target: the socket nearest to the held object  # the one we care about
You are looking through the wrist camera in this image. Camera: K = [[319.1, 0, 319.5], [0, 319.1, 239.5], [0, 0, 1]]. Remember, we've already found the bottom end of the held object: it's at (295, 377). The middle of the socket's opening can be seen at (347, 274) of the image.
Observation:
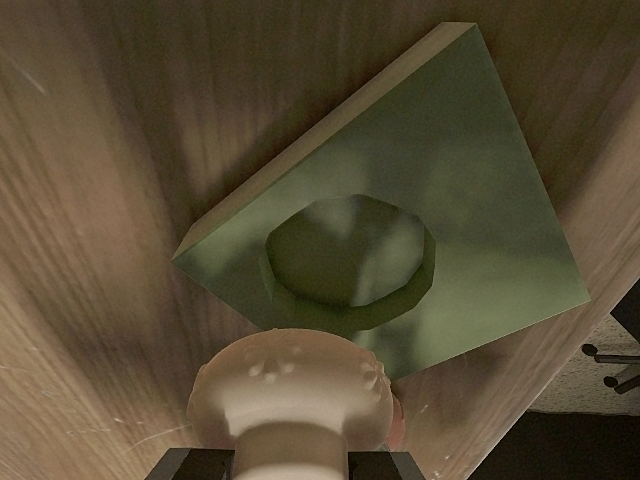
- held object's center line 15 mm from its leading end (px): (292, 433)
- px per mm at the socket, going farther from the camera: 2.5

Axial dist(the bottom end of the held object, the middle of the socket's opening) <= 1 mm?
no
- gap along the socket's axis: 21.3 mm
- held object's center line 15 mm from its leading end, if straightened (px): (291, 433)
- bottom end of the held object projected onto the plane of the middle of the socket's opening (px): (298, 319)

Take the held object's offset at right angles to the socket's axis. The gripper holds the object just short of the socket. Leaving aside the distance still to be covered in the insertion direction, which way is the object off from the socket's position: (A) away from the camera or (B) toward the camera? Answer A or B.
A

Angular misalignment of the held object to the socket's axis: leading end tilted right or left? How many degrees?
1° left

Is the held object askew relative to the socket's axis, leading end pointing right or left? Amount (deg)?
1° left

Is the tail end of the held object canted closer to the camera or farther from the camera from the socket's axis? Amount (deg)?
1° farther
